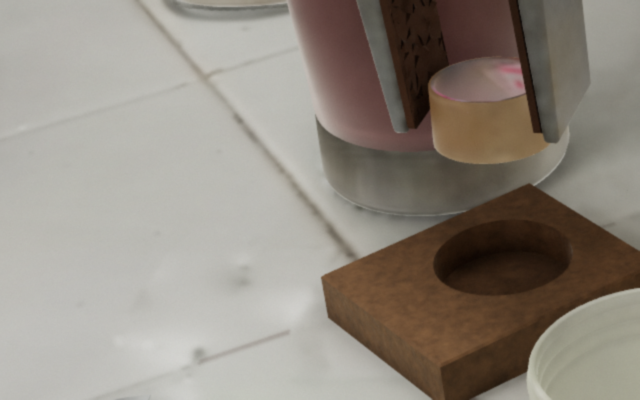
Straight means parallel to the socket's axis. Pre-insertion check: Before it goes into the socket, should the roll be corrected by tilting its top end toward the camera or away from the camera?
Its top end should be tilted 4° toward the camera.
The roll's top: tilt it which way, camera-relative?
Toward the camera.
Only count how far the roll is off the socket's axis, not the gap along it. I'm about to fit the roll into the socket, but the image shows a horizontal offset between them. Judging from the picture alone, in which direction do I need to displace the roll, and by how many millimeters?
Left, 2.0 mm.
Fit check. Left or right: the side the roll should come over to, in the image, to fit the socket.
Left
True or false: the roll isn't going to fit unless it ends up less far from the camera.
True
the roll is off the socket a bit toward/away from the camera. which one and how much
away, 3.9 mm
